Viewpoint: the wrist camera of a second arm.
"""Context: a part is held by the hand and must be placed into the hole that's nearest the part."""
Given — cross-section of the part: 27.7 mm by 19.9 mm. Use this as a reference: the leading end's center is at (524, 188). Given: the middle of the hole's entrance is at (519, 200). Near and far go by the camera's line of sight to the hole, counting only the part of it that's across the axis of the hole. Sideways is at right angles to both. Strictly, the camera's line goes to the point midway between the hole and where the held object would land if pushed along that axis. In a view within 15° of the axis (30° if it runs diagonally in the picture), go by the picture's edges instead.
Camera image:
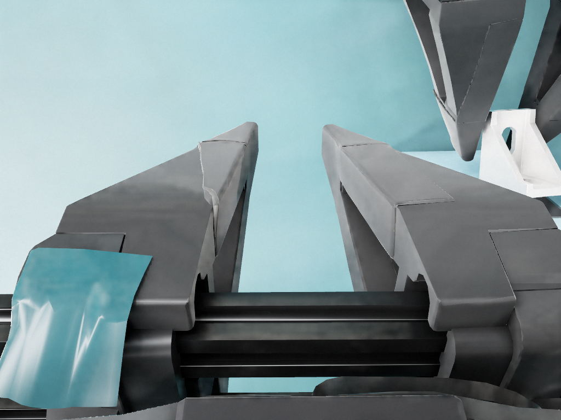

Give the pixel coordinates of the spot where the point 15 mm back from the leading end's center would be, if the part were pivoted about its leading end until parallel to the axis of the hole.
(530, 148)

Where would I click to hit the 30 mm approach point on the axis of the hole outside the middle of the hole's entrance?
(531, 121)

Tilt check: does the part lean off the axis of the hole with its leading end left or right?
right

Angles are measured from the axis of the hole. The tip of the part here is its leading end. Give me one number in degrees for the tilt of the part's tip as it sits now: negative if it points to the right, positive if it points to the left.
-4°

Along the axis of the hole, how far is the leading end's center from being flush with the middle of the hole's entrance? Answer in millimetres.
6 mm

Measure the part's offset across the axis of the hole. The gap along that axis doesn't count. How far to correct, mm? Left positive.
1 mm

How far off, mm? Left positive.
-1 mm

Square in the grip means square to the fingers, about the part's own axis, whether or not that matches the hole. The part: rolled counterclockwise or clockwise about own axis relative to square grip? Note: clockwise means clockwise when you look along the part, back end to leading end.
counterclockwise

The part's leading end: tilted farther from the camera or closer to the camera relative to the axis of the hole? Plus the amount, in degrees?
7° closer

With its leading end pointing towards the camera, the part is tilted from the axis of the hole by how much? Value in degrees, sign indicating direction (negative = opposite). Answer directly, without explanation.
7

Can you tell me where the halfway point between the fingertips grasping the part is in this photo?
(491, 151)

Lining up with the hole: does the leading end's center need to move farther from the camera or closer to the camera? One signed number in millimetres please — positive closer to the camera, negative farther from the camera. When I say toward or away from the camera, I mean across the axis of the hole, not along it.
-2

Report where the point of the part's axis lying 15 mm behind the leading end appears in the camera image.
(527, 147)

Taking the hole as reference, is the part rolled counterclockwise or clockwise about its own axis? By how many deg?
13° counterclockwise

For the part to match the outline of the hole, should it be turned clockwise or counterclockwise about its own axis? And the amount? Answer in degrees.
13° clockwise

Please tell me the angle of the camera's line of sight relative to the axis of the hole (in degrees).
70
